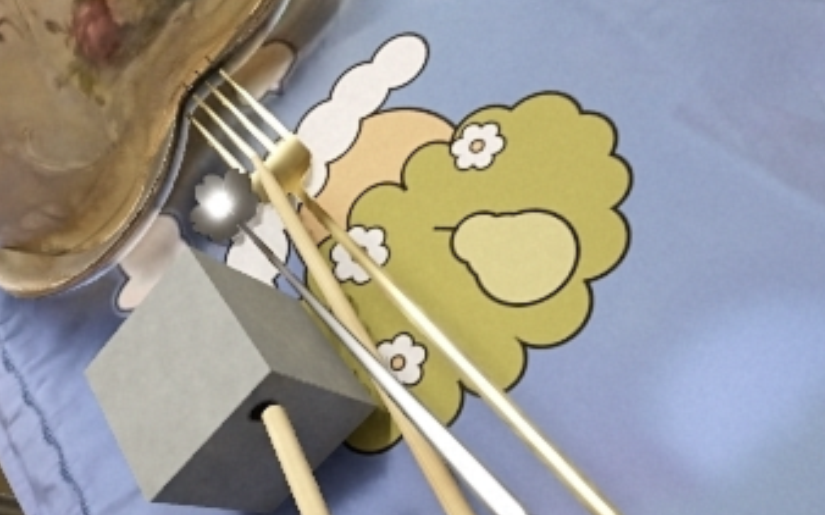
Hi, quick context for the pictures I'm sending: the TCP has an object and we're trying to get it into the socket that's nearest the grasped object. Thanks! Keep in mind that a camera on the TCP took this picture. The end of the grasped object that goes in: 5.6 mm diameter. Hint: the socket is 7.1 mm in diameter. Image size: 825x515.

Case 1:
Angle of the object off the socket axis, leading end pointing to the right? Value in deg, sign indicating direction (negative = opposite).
9
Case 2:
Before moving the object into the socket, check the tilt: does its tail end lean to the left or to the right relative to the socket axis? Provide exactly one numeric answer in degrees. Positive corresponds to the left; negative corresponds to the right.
9
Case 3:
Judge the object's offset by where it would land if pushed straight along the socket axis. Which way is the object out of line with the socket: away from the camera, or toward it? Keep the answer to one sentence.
It is out of line toward the camera.
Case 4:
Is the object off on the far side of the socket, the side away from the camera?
No
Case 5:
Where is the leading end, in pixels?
(271, 410)
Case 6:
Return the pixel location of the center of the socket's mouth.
(262, 411)
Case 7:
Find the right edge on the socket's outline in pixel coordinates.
(274, 403)
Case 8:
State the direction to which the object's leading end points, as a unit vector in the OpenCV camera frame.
[-0.37, -0.76, 0.53]
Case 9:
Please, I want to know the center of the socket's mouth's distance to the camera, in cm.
19.3 cm
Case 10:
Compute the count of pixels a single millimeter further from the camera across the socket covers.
2.1
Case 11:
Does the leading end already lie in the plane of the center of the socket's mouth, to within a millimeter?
No
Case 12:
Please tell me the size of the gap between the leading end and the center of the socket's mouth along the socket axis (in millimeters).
9.6
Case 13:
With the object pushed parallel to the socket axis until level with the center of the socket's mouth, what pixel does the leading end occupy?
(253, 381)
